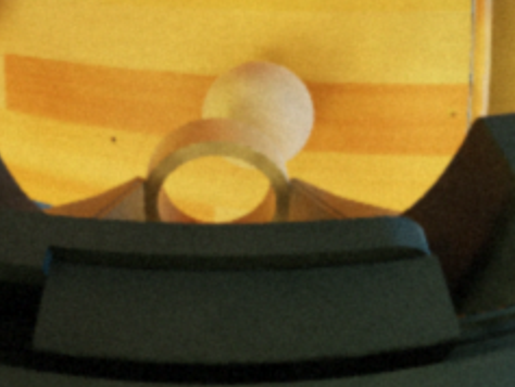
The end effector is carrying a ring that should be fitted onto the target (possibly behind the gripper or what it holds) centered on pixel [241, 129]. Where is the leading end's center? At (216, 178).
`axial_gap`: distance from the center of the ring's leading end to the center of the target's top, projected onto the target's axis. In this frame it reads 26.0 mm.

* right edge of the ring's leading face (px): (285, 174)
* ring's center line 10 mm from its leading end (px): (216, 196)
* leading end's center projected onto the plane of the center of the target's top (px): (242, 153)
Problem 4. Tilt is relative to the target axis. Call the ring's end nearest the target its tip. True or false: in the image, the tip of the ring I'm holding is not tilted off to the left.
False
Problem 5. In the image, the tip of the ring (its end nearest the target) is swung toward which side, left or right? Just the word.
left
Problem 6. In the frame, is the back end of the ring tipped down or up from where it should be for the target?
down
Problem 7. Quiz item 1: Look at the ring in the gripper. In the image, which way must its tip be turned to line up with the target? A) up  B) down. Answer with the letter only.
B
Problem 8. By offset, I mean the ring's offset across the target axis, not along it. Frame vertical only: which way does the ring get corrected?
Toward the top
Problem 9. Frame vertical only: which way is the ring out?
Toward the bottom
